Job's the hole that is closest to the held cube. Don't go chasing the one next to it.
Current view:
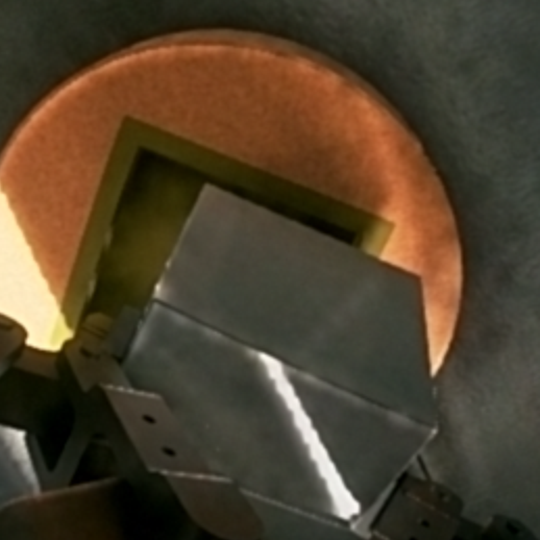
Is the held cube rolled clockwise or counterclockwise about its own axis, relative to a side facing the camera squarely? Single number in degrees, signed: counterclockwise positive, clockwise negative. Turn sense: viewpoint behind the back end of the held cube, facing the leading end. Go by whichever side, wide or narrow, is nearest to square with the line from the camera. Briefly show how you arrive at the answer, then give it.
Across its leading end, its midline runs from [163, 279] to [368, 365]
Square to the camera, that would run from [156, 306] to [378, 339]
So it's rolled about 17° clockwise
Answer: -17
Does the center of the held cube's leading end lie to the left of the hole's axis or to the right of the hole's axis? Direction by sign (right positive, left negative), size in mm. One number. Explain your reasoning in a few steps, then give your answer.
Leading end at [267, 324], hole at [209, 292]
Gap along the axis ≈ 8.7 mm
Pushed straight in, it lands at [269, 311]
Its miss has a component of 63.3 px right
Scale that way ≈ 3.16 px/mm
Offset = 63.3 / 3.16 = 20.0 mm
Answer: 20.0
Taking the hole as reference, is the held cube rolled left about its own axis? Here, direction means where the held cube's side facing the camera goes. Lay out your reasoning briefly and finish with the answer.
Across its leading end, its midline runs from [163, 279] to [368, 365]
Matched to the hole, that would run from [162, 282] to [369, 362]
So it's rolled about 2° right
Answer: No
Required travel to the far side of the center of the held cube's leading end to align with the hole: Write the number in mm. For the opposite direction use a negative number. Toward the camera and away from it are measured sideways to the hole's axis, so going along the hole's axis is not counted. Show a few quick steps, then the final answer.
Leading end at [267, 324], hole at [209, 292]
Gap along the axis ≈ 8.7 mm
Pushed straight in, it lands at [269, 311]
Its miss has a component of 3.6 px to the far side
Scale that way ≈ 2.77 px/mm
Offset = 3.6 / 2.77 = 1.3 mm
Answer: -1.3
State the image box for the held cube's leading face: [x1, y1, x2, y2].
[127, 181, 422, 441]
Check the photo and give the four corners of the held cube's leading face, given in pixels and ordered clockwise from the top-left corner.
[206, 181], [422, 275], [319, 441], [127, 363]
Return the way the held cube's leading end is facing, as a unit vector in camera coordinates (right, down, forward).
[0.10, -0.28, 0.95]
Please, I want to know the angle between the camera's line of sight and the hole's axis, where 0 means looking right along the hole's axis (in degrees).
28 degrees
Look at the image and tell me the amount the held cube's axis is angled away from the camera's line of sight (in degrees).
31 degrees
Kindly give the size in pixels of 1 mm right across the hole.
3.2
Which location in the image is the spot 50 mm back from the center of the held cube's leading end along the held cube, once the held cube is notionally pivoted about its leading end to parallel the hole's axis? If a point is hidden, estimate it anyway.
[251, 421]
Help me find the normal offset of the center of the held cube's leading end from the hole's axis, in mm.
20.1 mm
